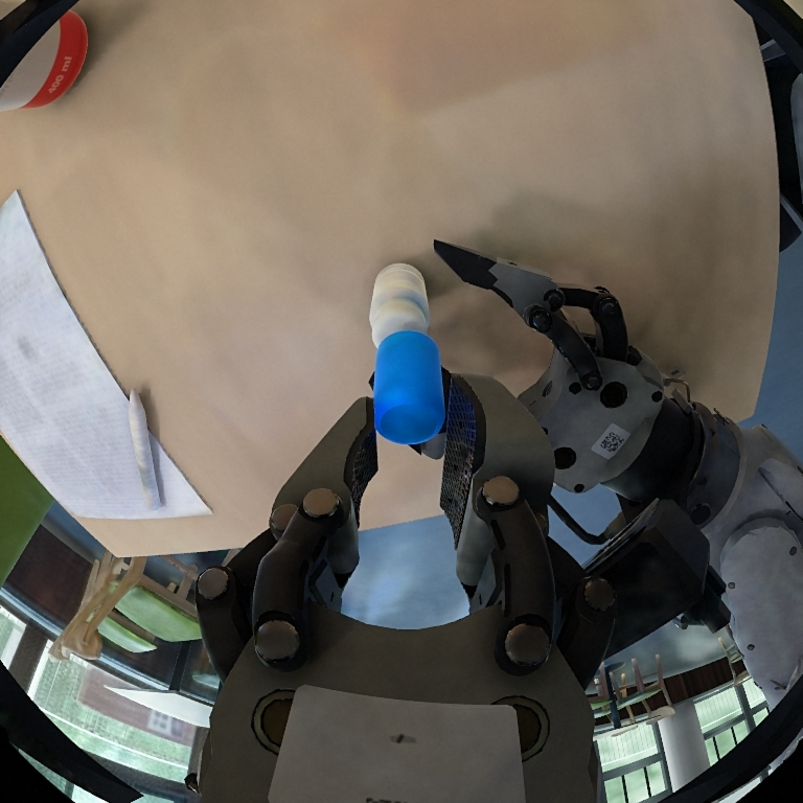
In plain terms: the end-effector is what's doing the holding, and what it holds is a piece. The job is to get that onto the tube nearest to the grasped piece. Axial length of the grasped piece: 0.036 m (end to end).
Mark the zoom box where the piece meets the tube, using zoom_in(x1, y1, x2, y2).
zoom_in(310, 290, 500, 480)
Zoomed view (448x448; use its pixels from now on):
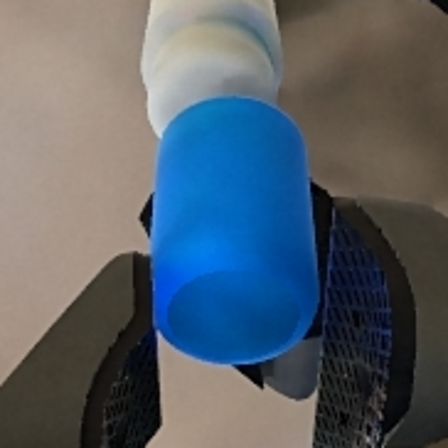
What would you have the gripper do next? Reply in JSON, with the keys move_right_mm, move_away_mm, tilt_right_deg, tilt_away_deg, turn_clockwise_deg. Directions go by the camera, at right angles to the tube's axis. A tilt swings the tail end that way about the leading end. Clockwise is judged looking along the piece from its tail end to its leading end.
{"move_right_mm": -3.0, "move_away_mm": -6.5, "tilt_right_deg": 1, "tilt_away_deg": -8, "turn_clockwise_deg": 0}
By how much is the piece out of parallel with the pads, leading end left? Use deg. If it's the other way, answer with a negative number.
1
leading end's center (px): (231, 157)
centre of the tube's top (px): (212, 108)
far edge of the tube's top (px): (213, 166)
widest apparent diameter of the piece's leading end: 149 px
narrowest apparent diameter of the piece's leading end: 118 px
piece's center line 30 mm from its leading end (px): (233, 286)
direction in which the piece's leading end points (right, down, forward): [0.01, -0.69, 0.72]
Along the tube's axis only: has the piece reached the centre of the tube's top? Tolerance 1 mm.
no
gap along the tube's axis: 5 mm
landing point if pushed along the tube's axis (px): (231, 142)
